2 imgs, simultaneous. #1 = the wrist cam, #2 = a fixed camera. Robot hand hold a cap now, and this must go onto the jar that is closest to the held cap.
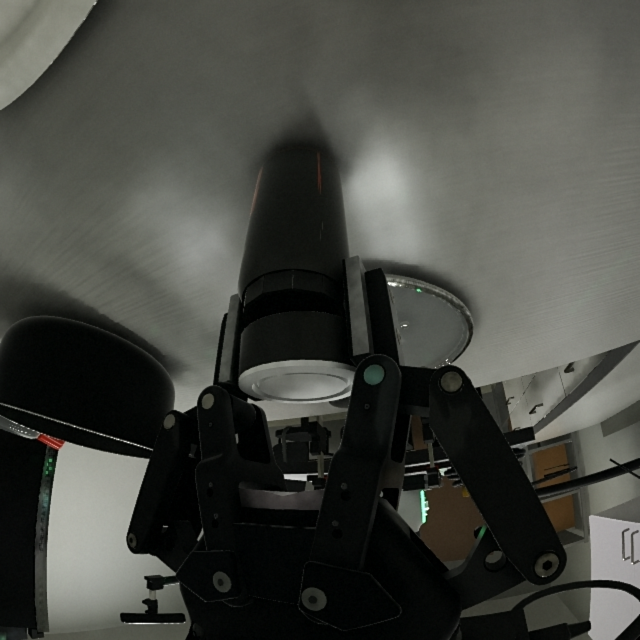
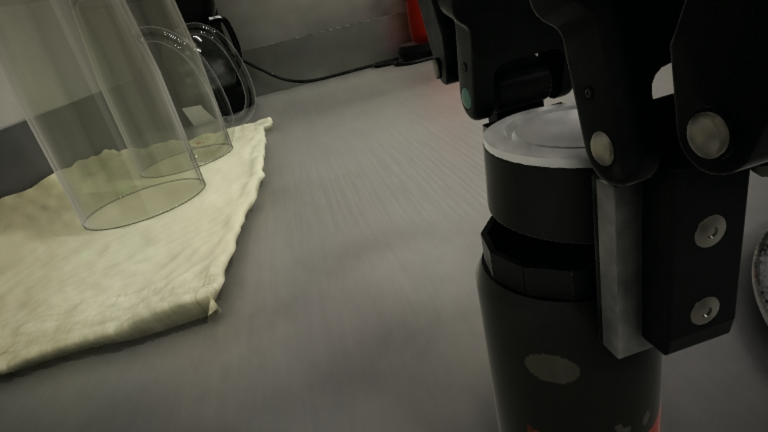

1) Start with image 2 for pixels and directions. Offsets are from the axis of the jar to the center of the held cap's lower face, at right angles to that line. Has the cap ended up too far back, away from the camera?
Yes
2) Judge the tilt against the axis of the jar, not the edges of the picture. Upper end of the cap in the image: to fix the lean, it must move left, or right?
left
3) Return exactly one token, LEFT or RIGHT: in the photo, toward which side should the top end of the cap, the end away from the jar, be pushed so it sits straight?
LEFT
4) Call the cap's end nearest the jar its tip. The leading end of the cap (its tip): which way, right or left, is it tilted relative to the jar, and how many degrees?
Left, 2.6°
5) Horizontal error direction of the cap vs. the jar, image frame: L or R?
R
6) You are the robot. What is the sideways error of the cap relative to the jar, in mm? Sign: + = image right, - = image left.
+4.9 mm
